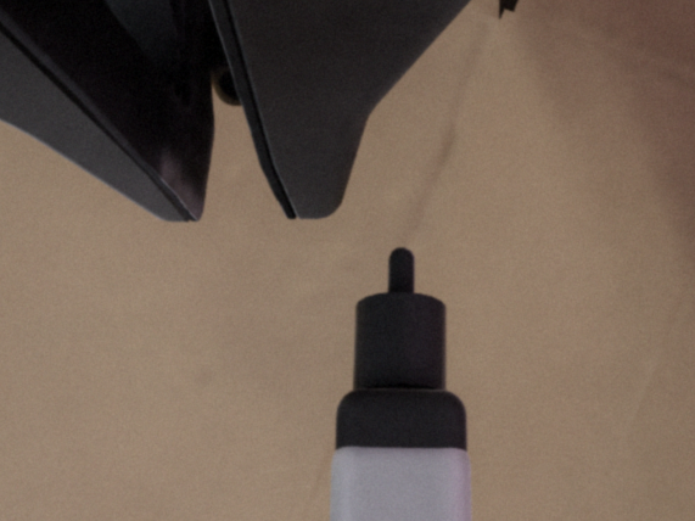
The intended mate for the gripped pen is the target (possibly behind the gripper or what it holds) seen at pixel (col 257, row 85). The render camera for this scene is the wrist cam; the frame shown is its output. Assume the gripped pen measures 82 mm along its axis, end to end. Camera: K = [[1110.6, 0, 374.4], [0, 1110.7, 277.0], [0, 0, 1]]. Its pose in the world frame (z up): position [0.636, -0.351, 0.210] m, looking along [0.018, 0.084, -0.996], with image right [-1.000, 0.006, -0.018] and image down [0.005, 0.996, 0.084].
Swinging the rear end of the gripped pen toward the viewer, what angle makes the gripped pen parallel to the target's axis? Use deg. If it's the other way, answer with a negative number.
-10
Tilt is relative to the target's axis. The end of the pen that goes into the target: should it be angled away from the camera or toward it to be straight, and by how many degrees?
Toward the camera, 10°
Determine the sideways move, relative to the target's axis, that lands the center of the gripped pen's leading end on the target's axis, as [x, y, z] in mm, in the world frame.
[17.3, 1.4, -6.2]
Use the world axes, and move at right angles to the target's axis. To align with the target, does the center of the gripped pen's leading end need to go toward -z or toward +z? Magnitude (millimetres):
-z, 6.2 mm
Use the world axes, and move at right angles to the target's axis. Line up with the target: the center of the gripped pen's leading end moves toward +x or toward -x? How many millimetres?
+x, 17.3 mm
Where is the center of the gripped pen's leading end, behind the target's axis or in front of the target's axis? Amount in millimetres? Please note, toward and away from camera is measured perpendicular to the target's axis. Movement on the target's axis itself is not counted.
in front, 7.6 mm
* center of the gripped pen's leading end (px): (401, 248)
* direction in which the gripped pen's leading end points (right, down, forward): [0.02, -0.93, 0.37]
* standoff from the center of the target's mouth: 20.6 mm
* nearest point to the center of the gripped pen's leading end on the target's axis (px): (248, 258)
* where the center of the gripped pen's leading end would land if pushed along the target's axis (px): (406, 66)
